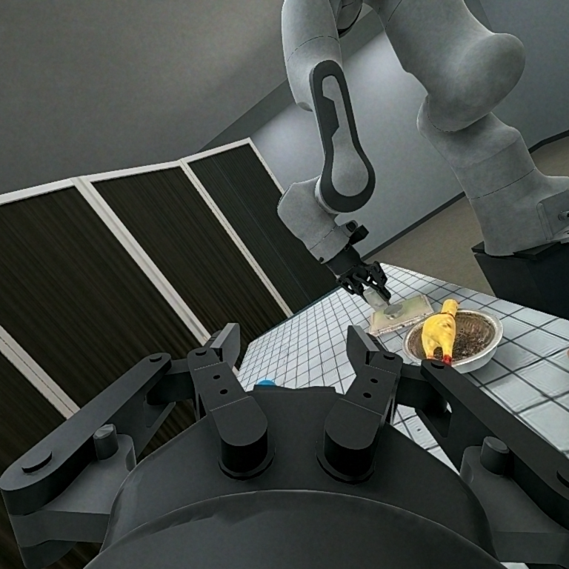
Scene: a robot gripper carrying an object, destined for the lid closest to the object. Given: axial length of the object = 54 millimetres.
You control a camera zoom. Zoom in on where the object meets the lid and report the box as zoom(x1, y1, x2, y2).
zoom(340, 260, 440, 360)
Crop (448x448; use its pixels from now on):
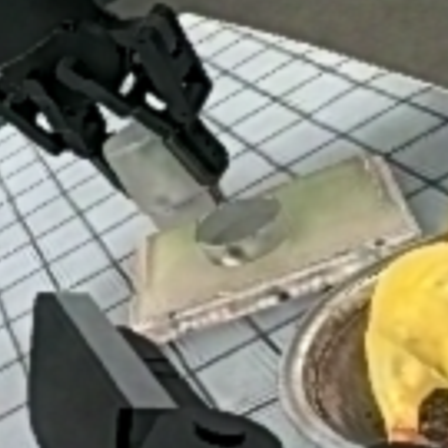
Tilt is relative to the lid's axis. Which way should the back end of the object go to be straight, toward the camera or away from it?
Toward the camera, by 6°.
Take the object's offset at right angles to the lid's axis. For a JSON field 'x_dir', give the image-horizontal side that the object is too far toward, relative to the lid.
left
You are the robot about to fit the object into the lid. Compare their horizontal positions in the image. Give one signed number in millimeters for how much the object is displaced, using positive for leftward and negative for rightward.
+17.5 mm
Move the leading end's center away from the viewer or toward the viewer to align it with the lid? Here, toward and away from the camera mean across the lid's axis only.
Toward
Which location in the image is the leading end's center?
(189, 209)
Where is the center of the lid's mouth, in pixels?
(236, 220)
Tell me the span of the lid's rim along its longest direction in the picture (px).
83
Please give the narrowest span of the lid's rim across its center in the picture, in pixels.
37
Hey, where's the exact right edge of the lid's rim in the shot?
(274, 201)
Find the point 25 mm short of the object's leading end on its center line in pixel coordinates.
(166, 172)
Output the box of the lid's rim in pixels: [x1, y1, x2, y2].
[197, 196, 276, 245]
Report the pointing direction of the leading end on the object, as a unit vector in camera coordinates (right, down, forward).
[0.54, 0.84, 0.05]
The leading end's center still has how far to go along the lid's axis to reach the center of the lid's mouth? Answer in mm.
7.5 mm
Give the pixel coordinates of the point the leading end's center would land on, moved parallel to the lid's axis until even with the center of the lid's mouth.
(196, 220)
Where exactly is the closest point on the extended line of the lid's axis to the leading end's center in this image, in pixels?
(229, 209)
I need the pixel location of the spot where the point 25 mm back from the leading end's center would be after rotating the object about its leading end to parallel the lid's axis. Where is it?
(167, 174)
